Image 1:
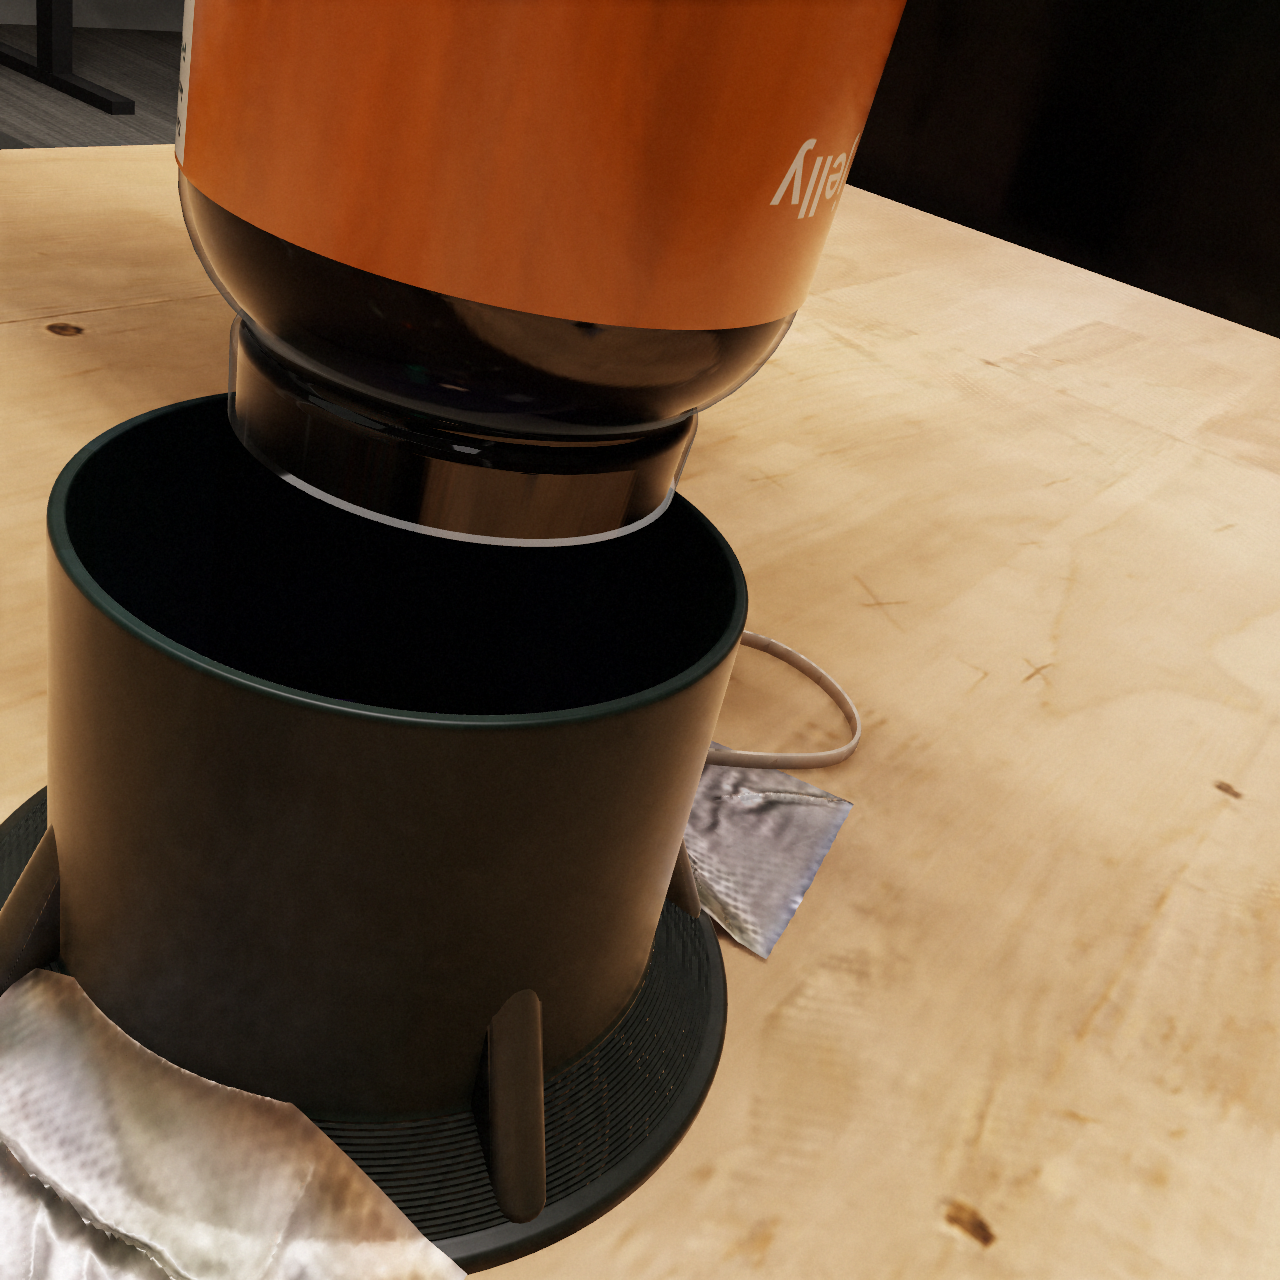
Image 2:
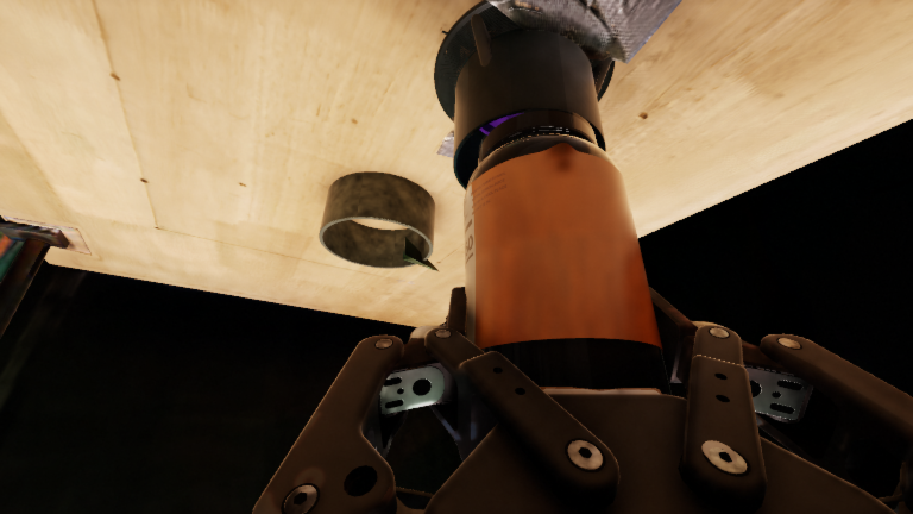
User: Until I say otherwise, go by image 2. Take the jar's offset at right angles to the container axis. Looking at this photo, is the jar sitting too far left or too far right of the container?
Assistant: It's sitting too far right.
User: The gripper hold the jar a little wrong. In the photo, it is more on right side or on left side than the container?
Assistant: Right side
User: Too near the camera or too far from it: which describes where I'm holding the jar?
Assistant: Too near the camera.
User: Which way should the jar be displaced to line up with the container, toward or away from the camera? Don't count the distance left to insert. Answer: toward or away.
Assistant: away
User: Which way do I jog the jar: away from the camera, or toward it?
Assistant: away
